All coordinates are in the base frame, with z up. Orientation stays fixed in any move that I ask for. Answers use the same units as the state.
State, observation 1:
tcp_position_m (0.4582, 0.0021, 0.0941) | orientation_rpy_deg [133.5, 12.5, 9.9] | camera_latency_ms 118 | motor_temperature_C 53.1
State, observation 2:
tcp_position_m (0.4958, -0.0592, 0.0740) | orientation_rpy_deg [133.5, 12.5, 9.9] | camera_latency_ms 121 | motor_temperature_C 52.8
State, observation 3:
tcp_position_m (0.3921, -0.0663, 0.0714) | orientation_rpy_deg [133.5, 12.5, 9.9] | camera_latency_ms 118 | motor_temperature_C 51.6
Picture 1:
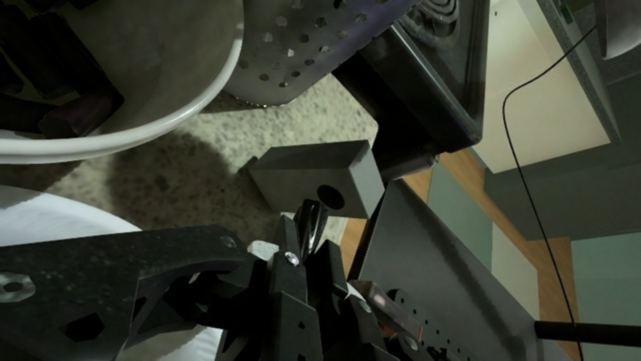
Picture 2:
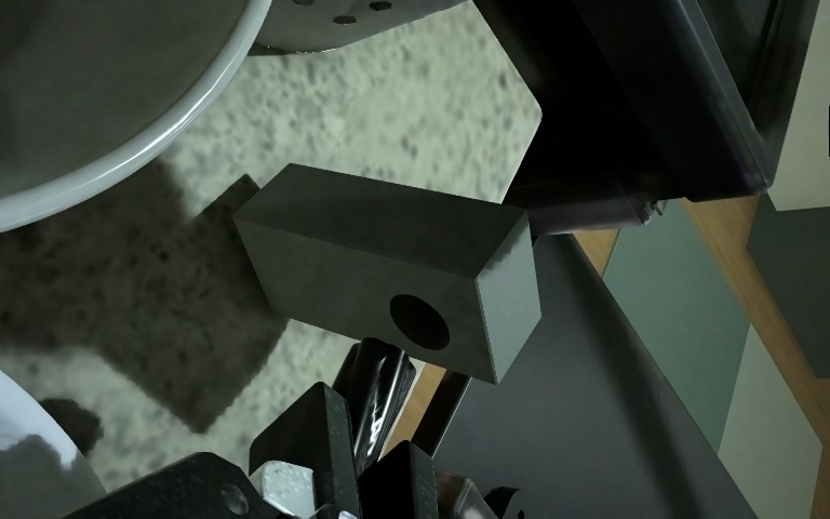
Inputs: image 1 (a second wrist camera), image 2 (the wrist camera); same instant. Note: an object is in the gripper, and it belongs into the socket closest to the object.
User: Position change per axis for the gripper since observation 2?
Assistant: (-0.1037, -0.0071, -0.0026)
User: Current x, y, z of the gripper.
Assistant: (0.3921, -0.0663, 0.0714)
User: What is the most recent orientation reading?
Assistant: [133.5, 12.5, 9.9]
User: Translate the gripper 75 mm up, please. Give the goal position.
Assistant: (0.3921, -0.0663, 0.1464)
